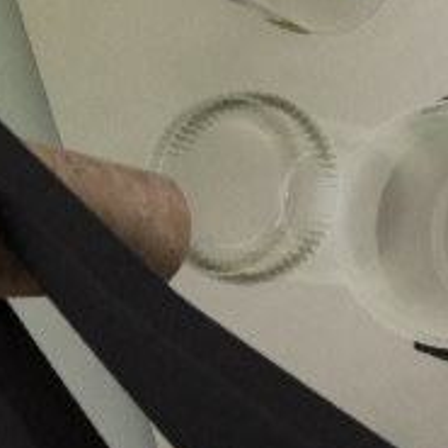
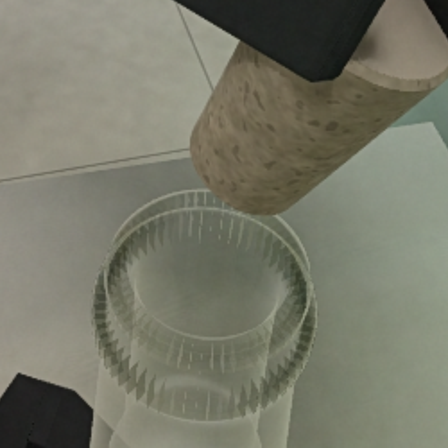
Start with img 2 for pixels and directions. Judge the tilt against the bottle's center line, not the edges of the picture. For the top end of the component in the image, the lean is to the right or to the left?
right

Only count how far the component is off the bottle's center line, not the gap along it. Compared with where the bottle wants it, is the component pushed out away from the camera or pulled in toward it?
Pushed out

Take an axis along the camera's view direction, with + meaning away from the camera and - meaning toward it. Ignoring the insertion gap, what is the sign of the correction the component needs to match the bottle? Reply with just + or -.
-

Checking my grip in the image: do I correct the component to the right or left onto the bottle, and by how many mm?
Left, 2.9 mm

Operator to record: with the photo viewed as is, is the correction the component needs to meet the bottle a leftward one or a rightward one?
Leftward

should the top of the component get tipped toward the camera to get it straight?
no

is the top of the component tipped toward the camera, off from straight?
yes

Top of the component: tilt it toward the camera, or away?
Away
